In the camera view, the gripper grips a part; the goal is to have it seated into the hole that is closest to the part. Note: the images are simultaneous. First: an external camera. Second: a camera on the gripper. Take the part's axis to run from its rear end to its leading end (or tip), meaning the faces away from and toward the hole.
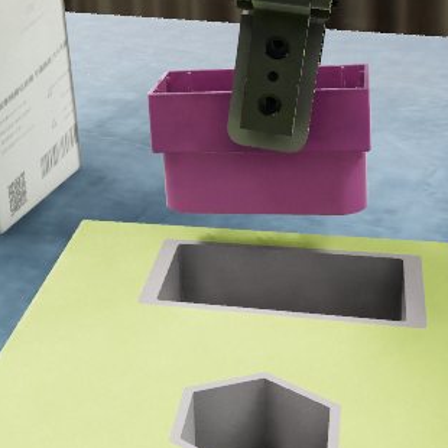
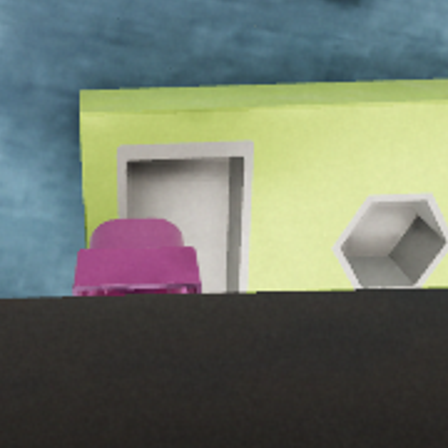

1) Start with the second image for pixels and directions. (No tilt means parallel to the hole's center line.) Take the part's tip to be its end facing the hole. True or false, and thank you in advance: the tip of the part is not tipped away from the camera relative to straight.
True
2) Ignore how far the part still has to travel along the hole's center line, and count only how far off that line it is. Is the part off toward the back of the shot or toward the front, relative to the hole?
Toward the back
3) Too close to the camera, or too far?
Too far.
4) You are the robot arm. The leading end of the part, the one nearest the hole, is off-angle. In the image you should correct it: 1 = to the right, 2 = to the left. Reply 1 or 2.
2
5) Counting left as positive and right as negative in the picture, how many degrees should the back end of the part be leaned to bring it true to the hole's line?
-4.1°
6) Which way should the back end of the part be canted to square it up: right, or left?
It should be canted right.
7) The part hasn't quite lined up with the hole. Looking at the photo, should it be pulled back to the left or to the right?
It should be pulled back to the right.
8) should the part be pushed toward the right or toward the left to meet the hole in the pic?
toward the right
